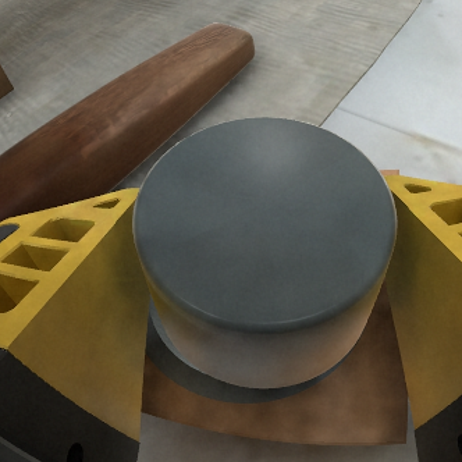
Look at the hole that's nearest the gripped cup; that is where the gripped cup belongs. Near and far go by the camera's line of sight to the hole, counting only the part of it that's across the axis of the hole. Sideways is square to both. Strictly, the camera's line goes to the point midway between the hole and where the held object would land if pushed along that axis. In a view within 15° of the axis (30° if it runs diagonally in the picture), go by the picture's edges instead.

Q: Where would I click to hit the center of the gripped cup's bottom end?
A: (264, 286)
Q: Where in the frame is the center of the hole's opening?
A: (245, 282)
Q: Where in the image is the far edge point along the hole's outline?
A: (210, 208)
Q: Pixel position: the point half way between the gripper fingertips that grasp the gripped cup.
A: (260, 201)
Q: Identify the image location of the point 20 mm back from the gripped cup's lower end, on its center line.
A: (264, 256)
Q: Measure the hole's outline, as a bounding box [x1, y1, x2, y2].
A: [148, 199, 350, 380]
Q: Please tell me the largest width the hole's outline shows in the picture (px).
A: 203
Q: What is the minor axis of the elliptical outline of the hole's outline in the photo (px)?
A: 179
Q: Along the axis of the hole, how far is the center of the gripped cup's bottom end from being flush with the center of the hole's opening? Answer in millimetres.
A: 4.7 mm
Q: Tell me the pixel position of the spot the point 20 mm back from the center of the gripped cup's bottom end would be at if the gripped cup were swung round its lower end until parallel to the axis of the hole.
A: (251, 259)
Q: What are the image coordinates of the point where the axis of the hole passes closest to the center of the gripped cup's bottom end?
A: (242, 277)
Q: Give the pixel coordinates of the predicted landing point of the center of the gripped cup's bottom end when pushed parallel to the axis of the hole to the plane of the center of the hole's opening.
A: (266, 292)
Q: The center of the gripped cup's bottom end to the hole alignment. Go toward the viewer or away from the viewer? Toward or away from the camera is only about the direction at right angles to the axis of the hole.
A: away
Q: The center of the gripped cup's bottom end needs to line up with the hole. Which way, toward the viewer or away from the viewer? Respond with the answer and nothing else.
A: away
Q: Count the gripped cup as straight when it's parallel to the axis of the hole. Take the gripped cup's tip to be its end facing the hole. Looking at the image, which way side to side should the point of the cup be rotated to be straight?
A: Right
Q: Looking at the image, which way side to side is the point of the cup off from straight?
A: Left
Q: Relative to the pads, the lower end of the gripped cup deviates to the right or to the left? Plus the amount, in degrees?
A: 3° left
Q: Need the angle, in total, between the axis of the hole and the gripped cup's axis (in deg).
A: 9
